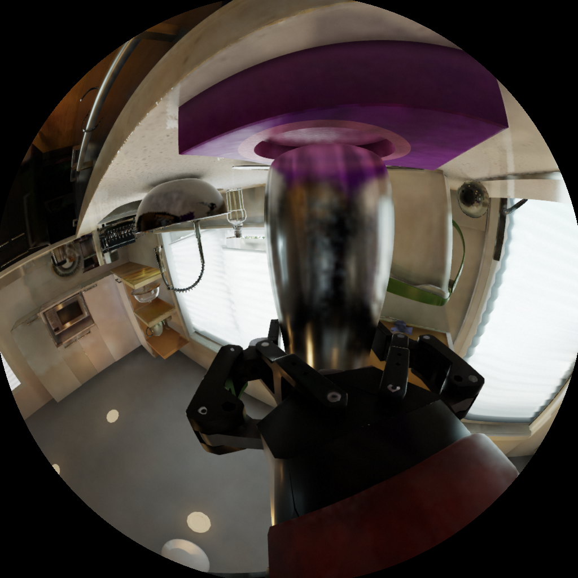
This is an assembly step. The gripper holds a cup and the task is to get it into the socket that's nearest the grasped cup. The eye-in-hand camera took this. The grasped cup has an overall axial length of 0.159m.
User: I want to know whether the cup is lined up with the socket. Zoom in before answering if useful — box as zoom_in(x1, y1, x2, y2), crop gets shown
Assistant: zoom_in(170, 80, 500, 410)
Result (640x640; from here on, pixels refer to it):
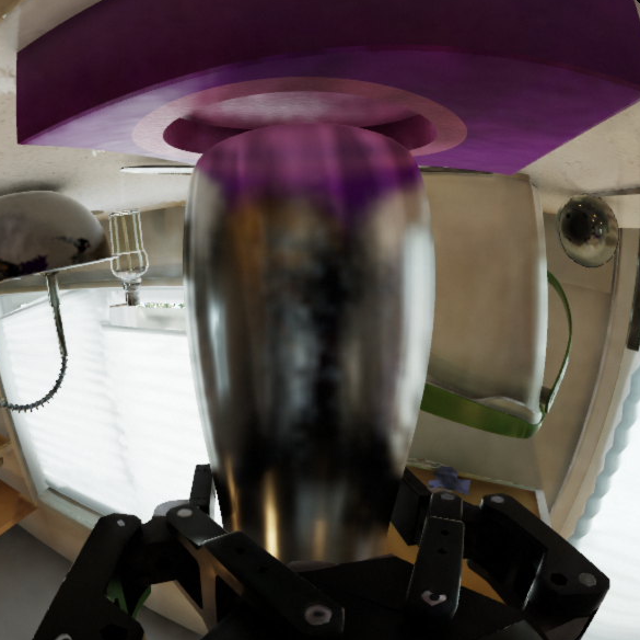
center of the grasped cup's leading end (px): (305,164)
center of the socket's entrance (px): (301,135)
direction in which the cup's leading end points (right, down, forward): [-0.05, -0.96, -0.27]
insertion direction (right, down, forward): [-0.06, -0.90, -0.42]
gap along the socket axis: 8.1 mm
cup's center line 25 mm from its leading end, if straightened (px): (308,232)
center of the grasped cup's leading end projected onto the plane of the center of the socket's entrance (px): (304,142)
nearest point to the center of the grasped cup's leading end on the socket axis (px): (303,158)
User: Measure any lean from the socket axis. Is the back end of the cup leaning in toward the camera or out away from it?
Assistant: toward
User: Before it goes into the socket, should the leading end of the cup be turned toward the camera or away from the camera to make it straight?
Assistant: toward
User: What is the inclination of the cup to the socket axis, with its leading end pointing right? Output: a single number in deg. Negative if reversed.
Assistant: -2
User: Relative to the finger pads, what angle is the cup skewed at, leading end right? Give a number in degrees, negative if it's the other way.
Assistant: -2
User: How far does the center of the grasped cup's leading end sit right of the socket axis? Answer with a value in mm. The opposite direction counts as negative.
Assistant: 0.8
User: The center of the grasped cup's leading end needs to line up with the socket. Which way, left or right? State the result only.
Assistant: left
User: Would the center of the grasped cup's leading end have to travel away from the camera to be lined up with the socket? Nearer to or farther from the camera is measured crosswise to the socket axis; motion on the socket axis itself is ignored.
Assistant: no
